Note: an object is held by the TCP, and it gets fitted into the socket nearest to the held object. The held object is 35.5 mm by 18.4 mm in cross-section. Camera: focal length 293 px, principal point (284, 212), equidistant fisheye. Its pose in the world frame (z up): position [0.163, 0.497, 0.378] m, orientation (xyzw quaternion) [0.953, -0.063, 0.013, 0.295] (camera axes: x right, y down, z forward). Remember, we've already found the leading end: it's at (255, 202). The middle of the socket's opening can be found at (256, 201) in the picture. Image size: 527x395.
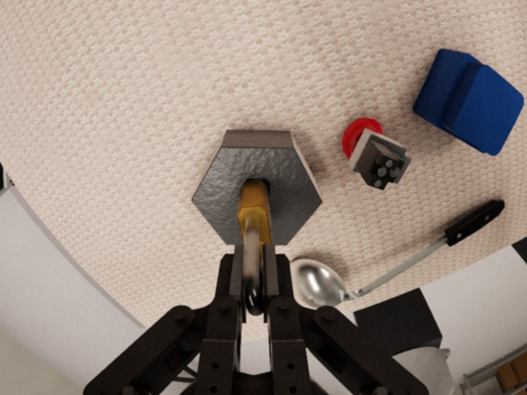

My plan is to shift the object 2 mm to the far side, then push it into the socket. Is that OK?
Not yet. Turn the object 9° clockwise, as seen from its rear end. Then make that move, and push it straight in.

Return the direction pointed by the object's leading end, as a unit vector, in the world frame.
[0.00, 0.02, -1.00]

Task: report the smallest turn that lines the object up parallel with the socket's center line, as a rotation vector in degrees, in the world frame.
[-1, 0, 0]

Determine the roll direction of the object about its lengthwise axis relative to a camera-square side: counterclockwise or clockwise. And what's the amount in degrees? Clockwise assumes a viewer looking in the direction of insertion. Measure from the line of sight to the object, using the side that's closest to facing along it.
Counterclockwise, 10°

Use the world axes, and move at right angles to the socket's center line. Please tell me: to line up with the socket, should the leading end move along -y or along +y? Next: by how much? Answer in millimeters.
-y, 2 mm

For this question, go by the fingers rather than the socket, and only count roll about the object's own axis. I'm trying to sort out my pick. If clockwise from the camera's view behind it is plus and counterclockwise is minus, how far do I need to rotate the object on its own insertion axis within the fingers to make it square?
8°

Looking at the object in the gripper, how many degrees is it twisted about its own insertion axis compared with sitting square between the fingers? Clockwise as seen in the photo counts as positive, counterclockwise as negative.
-8°
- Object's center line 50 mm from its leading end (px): (254, 251)
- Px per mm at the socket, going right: 1.4
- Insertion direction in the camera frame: [-0.06, -0.56, 0.83]
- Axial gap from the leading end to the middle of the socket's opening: 4 mm
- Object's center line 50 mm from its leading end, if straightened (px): (254, 250)
